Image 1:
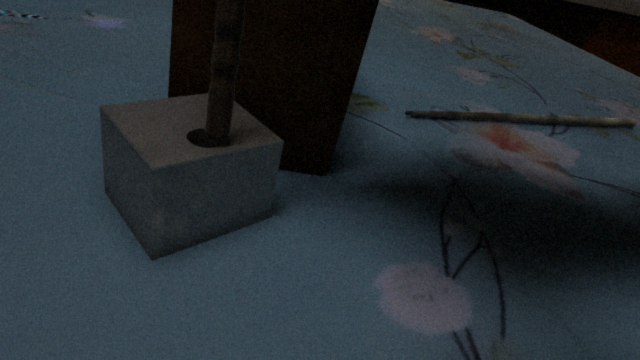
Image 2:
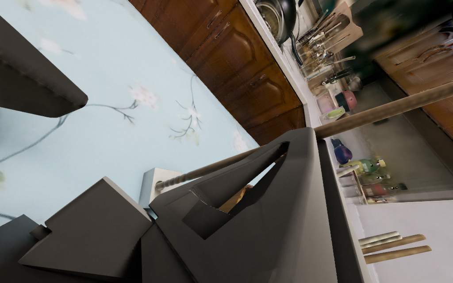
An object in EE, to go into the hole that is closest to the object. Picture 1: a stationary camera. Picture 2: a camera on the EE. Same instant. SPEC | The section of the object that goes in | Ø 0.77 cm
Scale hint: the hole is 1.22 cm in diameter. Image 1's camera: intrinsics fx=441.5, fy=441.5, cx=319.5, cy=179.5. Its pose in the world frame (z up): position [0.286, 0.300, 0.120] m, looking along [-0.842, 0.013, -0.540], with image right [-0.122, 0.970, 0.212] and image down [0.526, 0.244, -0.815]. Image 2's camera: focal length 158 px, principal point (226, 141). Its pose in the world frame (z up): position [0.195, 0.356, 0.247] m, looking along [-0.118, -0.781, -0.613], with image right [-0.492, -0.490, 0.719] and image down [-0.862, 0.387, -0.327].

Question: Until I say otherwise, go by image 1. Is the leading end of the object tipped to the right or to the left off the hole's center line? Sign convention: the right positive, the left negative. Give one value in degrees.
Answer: 0
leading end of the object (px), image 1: (217, 135)
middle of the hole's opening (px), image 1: (206, 137)
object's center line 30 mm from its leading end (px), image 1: (227, 41)
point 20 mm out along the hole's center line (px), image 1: (211, 79)
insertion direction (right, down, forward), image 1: [-0.21, 0.81, 0.54]
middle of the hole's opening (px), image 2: (160, 185)
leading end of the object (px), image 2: (158, 186)
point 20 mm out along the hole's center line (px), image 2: (168, 183)
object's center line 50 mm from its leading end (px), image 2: (179, 179)
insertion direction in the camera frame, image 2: [-0.72, 0.33, 0.61]
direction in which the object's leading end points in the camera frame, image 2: [-0.71, 0.33, 0.62]
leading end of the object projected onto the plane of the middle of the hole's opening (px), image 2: (157, 186)
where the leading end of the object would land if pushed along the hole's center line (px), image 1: (216, 141)
